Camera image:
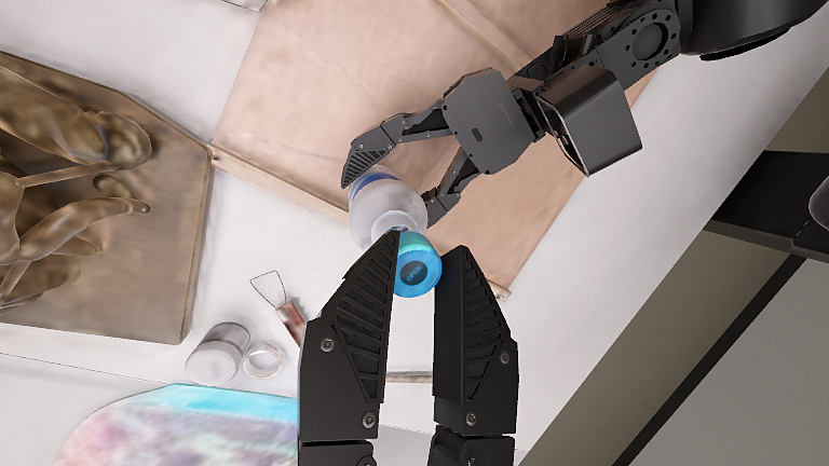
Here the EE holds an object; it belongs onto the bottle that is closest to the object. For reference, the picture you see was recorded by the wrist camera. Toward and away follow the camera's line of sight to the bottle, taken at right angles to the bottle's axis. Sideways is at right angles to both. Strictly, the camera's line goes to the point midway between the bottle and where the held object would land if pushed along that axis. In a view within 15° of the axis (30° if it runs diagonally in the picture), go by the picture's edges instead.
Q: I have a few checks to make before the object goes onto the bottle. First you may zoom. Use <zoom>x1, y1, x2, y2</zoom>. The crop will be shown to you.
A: <zoom>340, 210, 460, 330</zoom>
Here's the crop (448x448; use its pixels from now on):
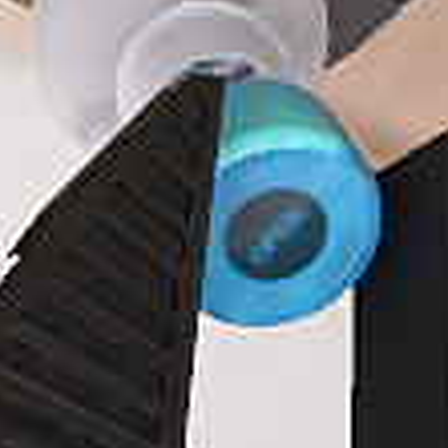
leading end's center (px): (247, 176)
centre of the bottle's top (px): (220, 117)
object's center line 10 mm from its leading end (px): (263, 209)
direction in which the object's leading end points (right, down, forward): [-0.25, -0.38, 0.89]
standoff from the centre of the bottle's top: 3.0 cm
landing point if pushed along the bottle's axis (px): (213, 105)
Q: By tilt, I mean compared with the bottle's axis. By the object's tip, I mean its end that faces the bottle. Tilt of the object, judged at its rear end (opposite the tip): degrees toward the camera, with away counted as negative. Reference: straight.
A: -3.8°
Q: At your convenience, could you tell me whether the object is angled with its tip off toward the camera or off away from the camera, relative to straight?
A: Toward
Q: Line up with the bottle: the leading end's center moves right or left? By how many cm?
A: 0.0 cm
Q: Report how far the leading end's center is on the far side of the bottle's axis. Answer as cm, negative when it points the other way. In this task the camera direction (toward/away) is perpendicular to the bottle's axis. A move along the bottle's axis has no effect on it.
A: -0.3
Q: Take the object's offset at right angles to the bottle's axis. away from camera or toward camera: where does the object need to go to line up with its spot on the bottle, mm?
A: away from camera, 3 mm
